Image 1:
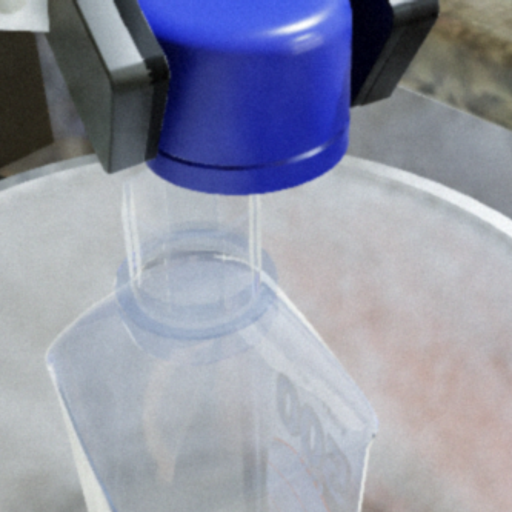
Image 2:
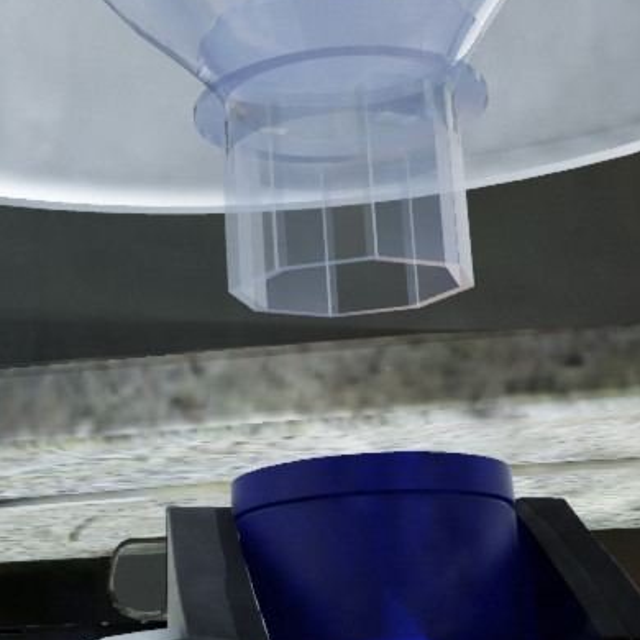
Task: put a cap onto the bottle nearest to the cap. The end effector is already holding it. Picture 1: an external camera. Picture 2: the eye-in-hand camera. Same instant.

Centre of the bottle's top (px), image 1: (191, 194)
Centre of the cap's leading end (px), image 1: (244, 139)
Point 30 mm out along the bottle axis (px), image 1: (179, 33)
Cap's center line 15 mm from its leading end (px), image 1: (239, 43)
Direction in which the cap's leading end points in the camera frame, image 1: [0.06, 0.76, 0.64]
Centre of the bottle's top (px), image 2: (351, 289)
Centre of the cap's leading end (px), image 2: (369, 479)
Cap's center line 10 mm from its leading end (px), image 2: (376, 568)
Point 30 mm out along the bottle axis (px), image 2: (371, 576)
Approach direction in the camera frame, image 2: [-0.03, -0.97, 0.25]
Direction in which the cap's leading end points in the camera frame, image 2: [-0.03, -0.95, 0.31]
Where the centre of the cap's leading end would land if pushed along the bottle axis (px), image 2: (358, 321)
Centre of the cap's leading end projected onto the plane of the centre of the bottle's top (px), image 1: (245, 235)
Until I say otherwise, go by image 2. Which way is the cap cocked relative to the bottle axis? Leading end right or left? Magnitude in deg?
0 degrees
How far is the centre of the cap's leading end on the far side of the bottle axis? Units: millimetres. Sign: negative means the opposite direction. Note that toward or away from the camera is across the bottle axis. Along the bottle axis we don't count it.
+15
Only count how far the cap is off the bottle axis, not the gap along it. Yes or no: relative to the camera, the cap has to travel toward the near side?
Yes
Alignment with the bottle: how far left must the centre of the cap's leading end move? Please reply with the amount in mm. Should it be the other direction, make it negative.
+1
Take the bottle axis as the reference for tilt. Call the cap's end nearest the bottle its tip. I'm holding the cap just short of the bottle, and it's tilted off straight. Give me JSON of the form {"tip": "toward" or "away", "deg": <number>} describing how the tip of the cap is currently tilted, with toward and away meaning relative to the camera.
{"tip": "away", "deg": 3}
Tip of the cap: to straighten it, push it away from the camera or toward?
Toward
